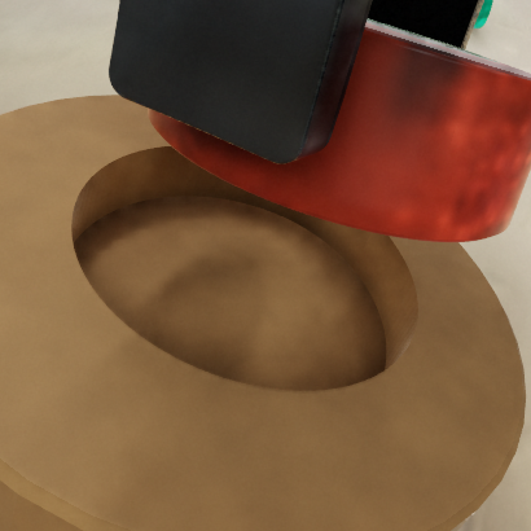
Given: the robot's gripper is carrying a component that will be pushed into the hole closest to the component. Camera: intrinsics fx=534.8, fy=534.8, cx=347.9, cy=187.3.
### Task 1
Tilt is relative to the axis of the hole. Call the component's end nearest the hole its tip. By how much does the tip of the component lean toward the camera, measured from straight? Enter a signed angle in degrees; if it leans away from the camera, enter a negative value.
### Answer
9°
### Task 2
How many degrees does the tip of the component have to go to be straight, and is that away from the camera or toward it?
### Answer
9°, away from the camera
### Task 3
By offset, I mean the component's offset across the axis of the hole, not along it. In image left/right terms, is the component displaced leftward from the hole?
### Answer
No
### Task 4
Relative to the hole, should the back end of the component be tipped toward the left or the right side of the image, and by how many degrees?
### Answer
Toward the right side, 7 degrees
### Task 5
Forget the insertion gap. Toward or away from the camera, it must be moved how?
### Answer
Toward the camera
